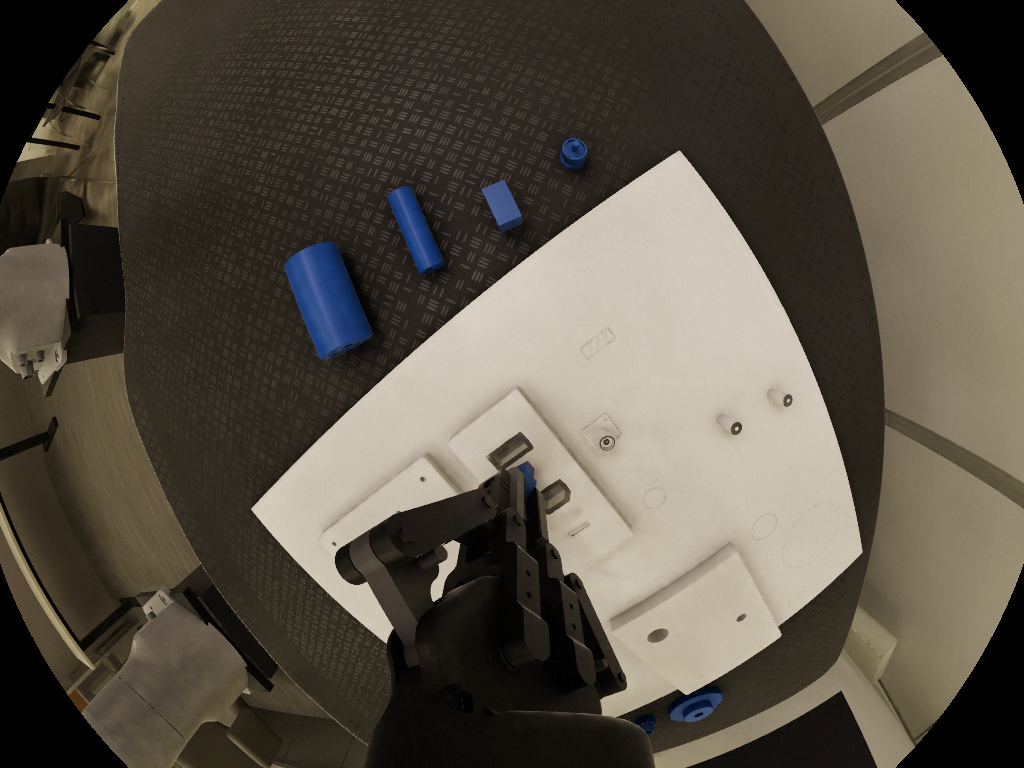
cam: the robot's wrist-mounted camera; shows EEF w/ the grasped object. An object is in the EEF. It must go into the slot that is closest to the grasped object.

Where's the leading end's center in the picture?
x=517, y=471
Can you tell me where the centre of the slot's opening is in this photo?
x=510, y=452
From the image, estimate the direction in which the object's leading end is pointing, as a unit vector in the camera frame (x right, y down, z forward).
[0.14, -0.46, 0.88]
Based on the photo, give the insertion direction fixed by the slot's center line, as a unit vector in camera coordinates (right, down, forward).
[0.04, -0.19, 0.98]
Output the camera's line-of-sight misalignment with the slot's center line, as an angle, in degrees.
22
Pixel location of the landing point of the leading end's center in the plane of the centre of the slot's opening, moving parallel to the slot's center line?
x=518, y=468
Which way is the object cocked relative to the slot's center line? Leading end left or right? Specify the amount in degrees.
4° right
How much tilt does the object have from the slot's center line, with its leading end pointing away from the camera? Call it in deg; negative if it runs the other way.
-17
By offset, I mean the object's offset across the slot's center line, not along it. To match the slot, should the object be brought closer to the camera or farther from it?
Closer
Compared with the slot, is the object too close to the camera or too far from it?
Too far
